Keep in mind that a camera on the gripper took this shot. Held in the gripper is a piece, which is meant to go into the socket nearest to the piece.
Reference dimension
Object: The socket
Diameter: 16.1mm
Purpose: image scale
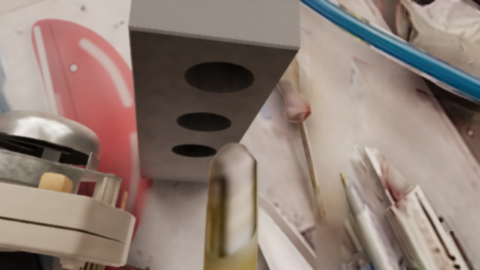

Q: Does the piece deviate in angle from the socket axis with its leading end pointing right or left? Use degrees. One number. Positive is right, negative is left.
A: 1
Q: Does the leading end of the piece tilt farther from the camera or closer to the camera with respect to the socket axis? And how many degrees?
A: closer, 1°
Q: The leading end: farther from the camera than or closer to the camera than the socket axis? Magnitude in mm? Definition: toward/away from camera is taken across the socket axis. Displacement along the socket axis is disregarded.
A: 0 mm
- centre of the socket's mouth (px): (204, 122)
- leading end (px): (235, 145)
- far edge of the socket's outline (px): (204, 131)
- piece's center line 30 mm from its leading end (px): (230, 252)
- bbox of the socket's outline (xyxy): [176, 112, 231, 131]
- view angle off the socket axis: 70°
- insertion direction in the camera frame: [0.02, -0.95, 0.32]
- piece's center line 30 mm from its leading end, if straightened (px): (232, 252)
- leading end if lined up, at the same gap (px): (203, 144)
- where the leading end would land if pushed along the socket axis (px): (235, 124)
